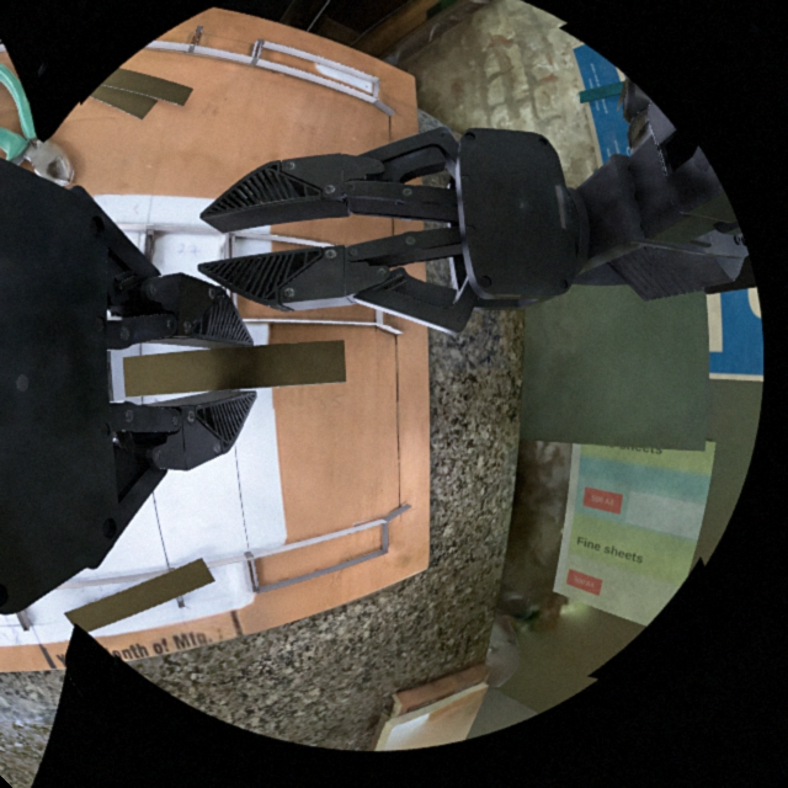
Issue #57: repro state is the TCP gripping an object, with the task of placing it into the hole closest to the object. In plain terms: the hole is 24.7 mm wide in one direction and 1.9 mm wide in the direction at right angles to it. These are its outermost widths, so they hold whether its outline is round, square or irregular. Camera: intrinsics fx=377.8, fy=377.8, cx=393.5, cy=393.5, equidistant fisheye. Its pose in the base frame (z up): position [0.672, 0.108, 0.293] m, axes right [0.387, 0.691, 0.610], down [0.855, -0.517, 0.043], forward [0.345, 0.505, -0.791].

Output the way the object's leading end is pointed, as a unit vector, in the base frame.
[-0.39, -0.81, -0.43]

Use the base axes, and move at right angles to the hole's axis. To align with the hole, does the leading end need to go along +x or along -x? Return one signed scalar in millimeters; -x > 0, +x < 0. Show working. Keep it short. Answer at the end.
Move toward the bottom of the picture ≈ 2.1 mm, along [0.90, -0.44, 0.00]
Move to the far side ≈ 6.0 mm, along [0.18, 0.36, -0.91]
x: 2.1 × 0.9 + 6.0 × 0.18 = 3.0 mm
Answer: -3.0

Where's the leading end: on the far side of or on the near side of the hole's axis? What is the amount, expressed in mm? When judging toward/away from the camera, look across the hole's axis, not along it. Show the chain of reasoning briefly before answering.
Leading end at (124, 377), hole at (110, 382)
Gap along the axis ≈ 13.7 mm
Pushed straight in, it lands at (105, 379)
Its miss has a component of 4.5 px to the near side
Scale that way ≈ 0.75 px/mm
Offset = 4.5 / 0.75 = 6.0 mm
Answer: 6.0 mm to the near side

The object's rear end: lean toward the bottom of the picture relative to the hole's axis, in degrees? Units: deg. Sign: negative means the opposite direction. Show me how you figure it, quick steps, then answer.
Leading end at (124, 377)
50 mm back along its center line: (199, 371)
If it were straight, that would be at (200, 371)
The difference has a component of 0.1 px toward the bottom of the picture
At about 1.79 px/mm, that's 0.1 / 1.79 = 0.1 mm
Its rear end leans asin(0.1 / 50) = 0° that way
Answer: 0

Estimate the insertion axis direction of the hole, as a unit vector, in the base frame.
[-0.40, -0.82, -0.40]

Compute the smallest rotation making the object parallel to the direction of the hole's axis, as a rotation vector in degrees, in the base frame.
[-1, 1, 0]

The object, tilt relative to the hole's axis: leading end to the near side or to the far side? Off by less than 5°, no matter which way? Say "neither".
neither

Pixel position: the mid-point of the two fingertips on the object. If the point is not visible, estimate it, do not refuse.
(233, 369)

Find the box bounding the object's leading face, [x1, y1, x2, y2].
[122, 357, 125, 398]

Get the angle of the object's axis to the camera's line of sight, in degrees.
61

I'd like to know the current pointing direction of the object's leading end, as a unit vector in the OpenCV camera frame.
[-0.98, 0.07, -0.21]

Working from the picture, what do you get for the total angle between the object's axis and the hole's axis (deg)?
1
